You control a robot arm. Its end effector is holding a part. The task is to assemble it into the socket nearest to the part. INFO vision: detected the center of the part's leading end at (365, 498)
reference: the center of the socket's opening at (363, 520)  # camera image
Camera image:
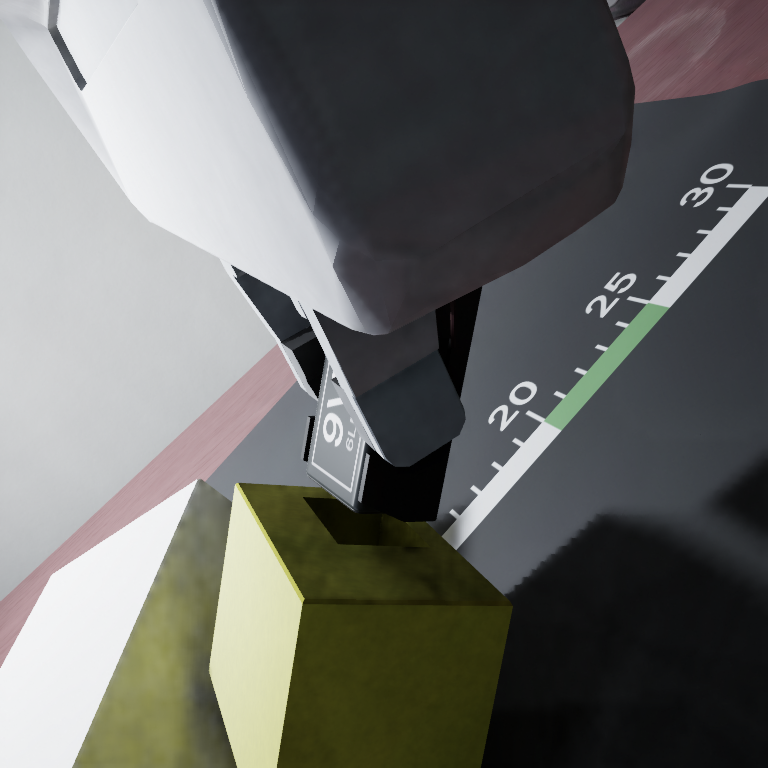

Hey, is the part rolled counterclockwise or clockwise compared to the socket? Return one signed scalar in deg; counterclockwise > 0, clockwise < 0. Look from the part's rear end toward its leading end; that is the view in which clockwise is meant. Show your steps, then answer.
Across its leading end, its midline runs from (328, 499) to (402, 498)
Matched to the socket, that would run from (324, 496) to (405, 501)
So it's rolled about 11° counterclockwise
Answer: 11
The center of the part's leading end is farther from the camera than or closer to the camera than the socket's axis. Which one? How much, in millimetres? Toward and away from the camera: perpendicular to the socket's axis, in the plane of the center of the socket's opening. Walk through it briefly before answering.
Leading end at (365, 498), socket at (363, 520)
Gap along the axis ≈ 7.2 mm
Pushed straight in, it lands at (360, 529)
Its miss has a component of 9.3 px closer to the camera
Scale that way ≈ 1.42 px/mm
Offset = 9.3 / 1.42 = 6.5 mm
Answer: Closer, 6.5 mm
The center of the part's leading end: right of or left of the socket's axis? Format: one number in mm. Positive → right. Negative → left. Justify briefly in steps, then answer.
Leading end at (365, 498), socket at (363, 520)
Gap along the axis ≈ 7.2 mm
Pushed straight in, it lands at (360, 529)
Its miss has a component of 1.3 px left
Scale that way ≈ 4.42 px/mm
Offset = 1.3 / 4.42 = 0.3 mm
Answer: -0.3
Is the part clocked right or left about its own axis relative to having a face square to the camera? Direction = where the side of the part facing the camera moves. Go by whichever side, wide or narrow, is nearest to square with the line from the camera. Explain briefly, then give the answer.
Across its leading end, its midline runs from (328, 499) to (402, 498)
Square to the camera, that would run from (323, 491) to (408, 506)
So it's rolled about 33° right
Answer: Right
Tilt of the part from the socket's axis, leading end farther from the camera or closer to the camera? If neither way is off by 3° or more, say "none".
none
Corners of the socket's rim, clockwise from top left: (302, 496), (385, 501), (431, 547), (338, 544)
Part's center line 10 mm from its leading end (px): (373, 455)
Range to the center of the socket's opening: 20.8 cm
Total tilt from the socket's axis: 1°
